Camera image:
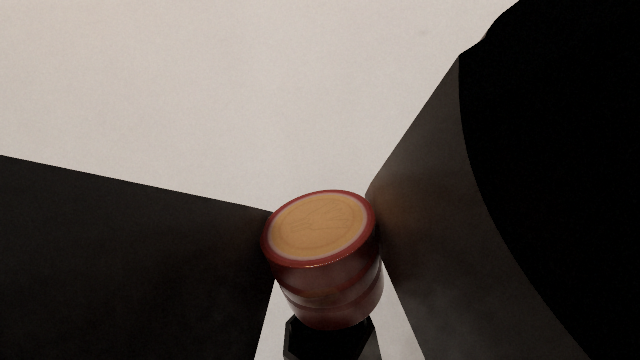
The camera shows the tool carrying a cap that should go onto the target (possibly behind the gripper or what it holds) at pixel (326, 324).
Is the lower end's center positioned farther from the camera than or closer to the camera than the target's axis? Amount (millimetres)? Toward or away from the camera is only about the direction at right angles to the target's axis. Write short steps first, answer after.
Lower end at (333, 278), target at (326, 324)
Gap along the axis ≈ 8.0 mm
Pushed straight on, it lands at (338, 300)
Its miss has a component of 19.4 px farther from the camera
Scale that way ≈ 2.49 px/mm
Offset = 19.4 / 2.49 = 7.8 mm
So: 7.8 mm farther

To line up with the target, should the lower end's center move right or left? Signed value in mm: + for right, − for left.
-5.3

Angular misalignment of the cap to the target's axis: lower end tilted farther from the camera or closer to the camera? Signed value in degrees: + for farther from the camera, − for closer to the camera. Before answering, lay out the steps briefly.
If it were straight, the cap would be seen about 57° from end-on
It's seen about 39° from end-on
Its back end leans 57 - 39 = 18° closer to the camera, so its lower end points farther from the camera
So: 18

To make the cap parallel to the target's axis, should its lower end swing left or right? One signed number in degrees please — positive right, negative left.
-3

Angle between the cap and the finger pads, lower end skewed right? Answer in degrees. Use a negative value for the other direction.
1

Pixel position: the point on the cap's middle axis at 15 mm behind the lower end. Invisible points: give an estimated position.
(323, 244)

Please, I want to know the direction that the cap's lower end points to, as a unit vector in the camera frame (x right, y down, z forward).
[0.23, 0.87, 0.43]
